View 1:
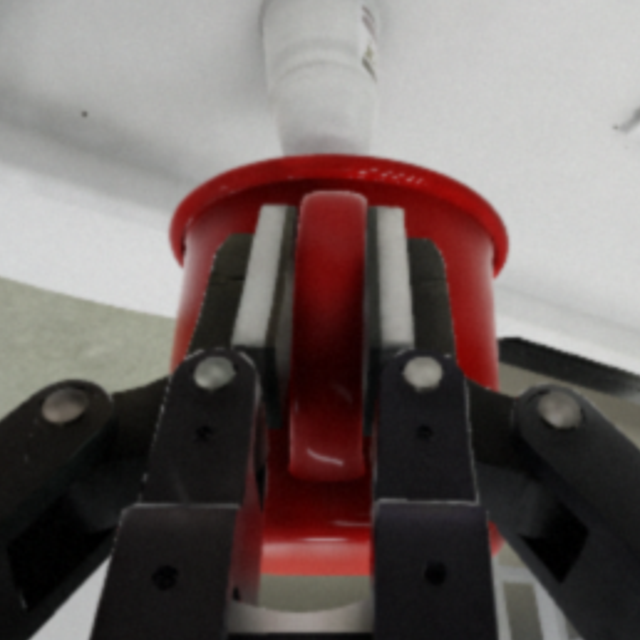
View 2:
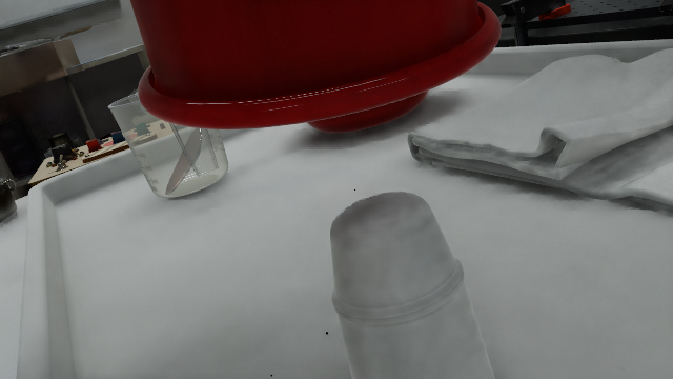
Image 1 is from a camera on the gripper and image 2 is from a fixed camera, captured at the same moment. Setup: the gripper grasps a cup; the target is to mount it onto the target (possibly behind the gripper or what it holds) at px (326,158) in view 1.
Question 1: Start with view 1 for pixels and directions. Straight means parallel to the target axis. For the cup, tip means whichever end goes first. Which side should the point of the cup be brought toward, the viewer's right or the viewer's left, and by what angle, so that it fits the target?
The viewer's left, 4°
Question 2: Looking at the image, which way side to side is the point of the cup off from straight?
Right
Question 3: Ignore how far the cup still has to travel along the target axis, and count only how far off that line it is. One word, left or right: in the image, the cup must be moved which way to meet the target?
left
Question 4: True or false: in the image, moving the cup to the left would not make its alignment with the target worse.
True
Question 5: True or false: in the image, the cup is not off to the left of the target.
True
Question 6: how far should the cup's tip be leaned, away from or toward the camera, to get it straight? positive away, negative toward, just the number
+10°
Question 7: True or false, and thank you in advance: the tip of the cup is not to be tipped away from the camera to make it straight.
False
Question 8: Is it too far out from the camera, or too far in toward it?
Too far in toward the camera, 7.1 mm.
